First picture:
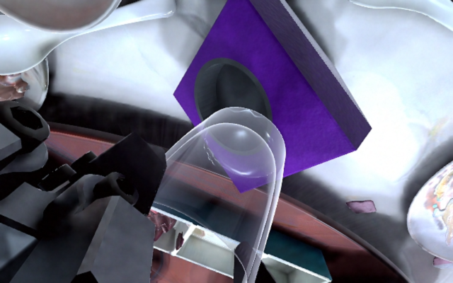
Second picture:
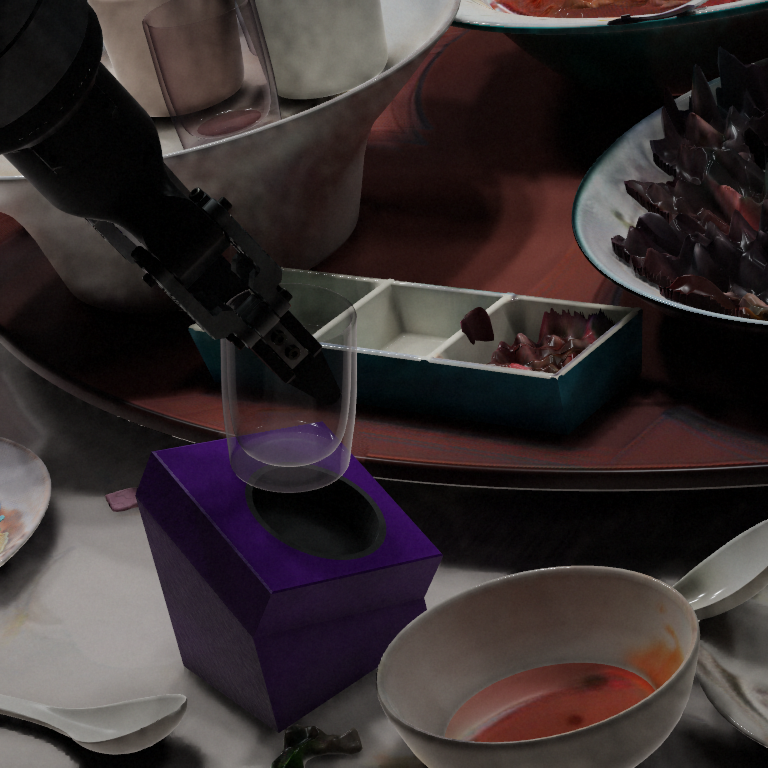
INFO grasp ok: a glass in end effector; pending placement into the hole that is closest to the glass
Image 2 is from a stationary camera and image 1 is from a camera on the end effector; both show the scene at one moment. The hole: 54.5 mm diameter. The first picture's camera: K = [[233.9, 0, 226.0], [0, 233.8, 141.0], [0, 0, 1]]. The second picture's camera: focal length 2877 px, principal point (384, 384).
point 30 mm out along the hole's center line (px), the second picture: (339, 453)
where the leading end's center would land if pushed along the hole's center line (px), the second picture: (284, 476)
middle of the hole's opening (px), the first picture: (228, 110)
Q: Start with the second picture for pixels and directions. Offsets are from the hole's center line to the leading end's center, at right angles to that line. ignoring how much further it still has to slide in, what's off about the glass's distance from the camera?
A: it's too far
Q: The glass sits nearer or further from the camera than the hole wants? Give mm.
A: Further, 13.3 mm.
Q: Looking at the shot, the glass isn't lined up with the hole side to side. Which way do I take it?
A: Right
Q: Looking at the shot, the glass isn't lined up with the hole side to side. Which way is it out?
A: Left
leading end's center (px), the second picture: (289, 462)
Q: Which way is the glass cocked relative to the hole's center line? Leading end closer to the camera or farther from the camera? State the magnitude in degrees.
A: closer, 1°
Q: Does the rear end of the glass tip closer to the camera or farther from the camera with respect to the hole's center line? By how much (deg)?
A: farther, 1°
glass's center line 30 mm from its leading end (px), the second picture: (289, 398)
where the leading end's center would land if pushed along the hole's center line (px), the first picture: (250, 139)
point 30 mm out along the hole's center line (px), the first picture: (190, 130)
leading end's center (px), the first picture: (242, 145)
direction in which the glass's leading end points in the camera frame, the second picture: [-0.01, 0.86, 0.50]
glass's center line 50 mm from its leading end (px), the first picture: (202, 213)
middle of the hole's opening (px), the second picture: (316, 510)
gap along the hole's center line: 7.9 mm
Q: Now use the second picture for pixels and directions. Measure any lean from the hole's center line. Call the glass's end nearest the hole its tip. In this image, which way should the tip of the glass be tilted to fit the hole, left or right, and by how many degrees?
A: Left, 19 degrees
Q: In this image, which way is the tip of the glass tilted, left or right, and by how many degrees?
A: Right, 19 degrees
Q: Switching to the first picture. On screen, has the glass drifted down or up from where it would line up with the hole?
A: Down
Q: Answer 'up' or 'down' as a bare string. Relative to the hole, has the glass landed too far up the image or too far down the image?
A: down
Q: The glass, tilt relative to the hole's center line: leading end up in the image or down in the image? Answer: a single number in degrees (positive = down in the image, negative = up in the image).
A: -14
